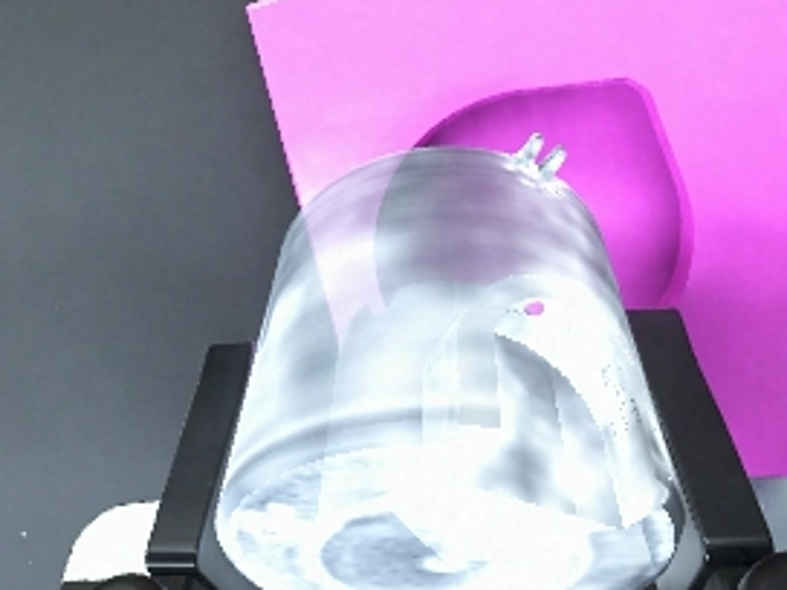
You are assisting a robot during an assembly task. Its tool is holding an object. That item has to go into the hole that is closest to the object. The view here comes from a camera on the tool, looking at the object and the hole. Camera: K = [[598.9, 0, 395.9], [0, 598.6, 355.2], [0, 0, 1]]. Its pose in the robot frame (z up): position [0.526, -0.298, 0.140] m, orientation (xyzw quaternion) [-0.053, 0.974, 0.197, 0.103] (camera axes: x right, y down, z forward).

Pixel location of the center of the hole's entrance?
(531, 248)
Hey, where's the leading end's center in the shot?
(446, 286)
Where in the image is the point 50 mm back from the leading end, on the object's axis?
(455, 554)
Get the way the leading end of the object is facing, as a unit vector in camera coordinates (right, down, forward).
[0.03, -0.75, 0.66]
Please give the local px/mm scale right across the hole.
5.2
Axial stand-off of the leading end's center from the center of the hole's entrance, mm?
Hard to tell when looking along the axis: about 11 to 24 mm. A look from the side would help.
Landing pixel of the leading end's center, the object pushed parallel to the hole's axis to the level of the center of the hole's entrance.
(457, 266)
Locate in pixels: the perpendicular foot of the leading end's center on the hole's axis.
(530, 267)
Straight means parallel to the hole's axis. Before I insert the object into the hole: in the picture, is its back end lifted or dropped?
Dropped
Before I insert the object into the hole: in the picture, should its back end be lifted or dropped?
Lifted
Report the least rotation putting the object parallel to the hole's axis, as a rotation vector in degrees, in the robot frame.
[25, 12, 0]
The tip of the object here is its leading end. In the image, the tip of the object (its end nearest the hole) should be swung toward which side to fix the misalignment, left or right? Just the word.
right
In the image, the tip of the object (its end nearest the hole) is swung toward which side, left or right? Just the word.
left
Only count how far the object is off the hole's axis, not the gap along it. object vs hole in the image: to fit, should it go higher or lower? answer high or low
high
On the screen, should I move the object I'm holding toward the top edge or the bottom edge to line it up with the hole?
top
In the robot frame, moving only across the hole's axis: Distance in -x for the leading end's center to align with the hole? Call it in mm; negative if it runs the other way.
14.1
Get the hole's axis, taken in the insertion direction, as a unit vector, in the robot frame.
[0.00, 0.00, -1.00]
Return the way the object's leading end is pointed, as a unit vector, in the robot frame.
[0.19, -0.43, -0.88]
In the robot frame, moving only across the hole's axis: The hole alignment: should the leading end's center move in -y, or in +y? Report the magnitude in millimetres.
-y, 5.3 mm
